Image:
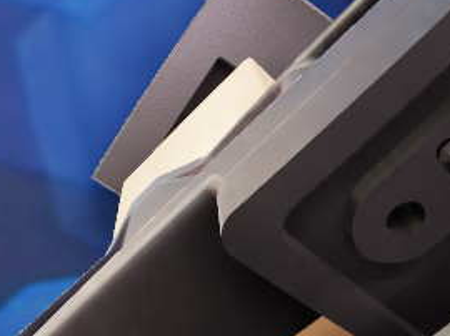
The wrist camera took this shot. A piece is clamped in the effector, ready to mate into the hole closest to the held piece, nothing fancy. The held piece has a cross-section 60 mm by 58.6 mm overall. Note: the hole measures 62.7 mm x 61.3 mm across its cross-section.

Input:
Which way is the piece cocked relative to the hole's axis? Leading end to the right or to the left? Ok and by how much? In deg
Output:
1 deg right

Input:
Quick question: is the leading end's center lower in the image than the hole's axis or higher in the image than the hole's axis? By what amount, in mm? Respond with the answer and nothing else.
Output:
3.2 mm higher

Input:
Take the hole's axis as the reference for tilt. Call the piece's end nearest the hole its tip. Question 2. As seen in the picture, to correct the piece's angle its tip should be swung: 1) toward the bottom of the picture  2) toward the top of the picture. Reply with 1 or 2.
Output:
1

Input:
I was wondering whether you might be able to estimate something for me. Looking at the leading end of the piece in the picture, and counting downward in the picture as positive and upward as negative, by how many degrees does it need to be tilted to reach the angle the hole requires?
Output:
+14°

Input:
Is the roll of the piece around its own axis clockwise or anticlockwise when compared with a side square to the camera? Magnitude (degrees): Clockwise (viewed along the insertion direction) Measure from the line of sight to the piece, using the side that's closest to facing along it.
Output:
32 deg anticlockwise

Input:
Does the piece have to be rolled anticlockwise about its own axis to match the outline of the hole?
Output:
yes
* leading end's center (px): (245, 175)
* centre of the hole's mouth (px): (237, 155)
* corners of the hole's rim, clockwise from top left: (219, 55), (333, 134), (254, 246), (138, 177)
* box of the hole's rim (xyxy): [138, 55, 333, 246]
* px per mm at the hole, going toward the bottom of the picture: 2.3
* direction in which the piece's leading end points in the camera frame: [-0.12, -0.43, 0.89]

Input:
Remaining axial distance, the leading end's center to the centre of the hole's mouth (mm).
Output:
Hard to tell when looking along the axis: roughly 30 to 53 mm. A side view would settle it.
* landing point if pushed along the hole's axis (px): (229, 148)
